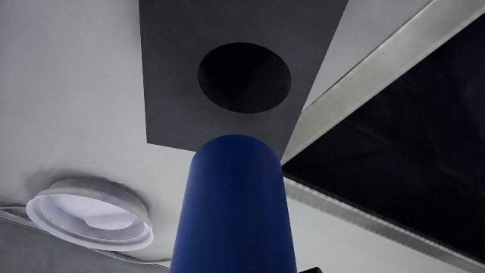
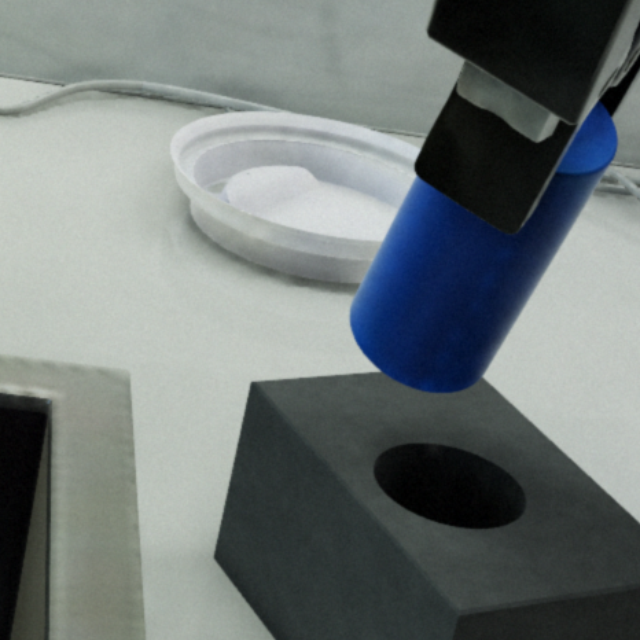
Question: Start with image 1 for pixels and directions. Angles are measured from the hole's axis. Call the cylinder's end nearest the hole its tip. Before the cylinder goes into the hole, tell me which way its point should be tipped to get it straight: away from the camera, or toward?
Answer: Toward
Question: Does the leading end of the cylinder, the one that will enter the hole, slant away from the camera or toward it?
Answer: away
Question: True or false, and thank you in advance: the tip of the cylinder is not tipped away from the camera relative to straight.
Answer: False
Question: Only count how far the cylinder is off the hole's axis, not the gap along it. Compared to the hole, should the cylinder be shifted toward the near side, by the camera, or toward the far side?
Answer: Toward the near side, 18 mm.
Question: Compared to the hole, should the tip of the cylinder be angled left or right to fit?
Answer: Right.
